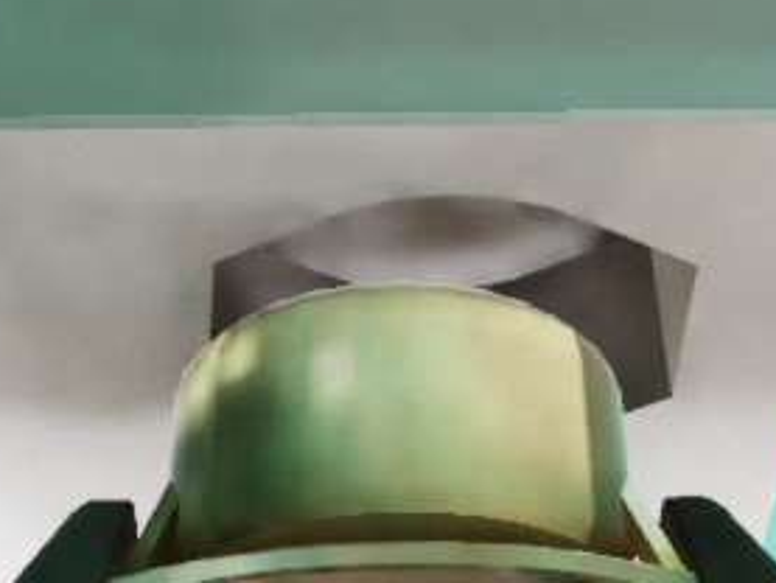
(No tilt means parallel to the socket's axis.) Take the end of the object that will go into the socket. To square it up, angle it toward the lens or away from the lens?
Away from the lens

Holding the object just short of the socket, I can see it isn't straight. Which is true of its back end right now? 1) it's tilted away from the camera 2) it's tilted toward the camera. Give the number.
1

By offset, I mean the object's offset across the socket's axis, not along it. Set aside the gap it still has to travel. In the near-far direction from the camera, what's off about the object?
It's too near the camera.

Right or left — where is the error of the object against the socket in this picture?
Left
